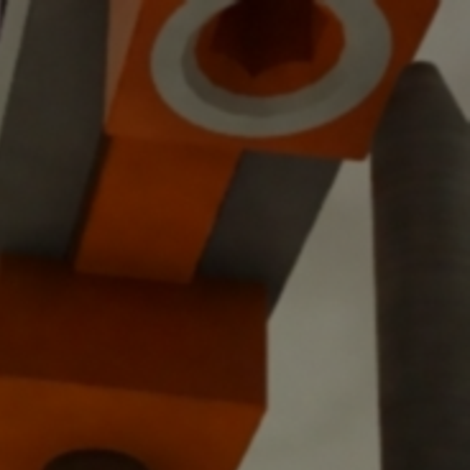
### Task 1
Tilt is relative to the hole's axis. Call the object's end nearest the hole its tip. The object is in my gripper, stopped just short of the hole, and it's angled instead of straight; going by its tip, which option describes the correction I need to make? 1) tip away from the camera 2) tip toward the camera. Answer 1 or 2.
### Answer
1
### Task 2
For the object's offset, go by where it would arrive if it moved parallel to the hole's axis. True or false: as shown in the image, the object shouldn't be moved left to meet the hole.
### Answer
False
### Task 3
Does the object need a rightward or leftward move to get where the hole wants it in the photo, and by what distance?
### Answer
Leftward, 9 mm
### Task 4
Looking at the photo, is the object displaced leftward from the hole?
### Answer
No
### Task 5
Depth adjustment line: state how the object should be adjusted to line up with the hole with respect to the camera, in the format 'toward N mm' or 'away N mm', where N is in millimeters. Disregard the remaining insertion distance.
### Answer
away 1 mm
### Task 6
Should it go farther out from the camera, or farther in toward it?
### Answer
Farther out from the camera, 1 mm.
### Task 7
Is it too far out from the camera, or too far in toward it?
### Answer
Too far in toward the camera, 1 mm.
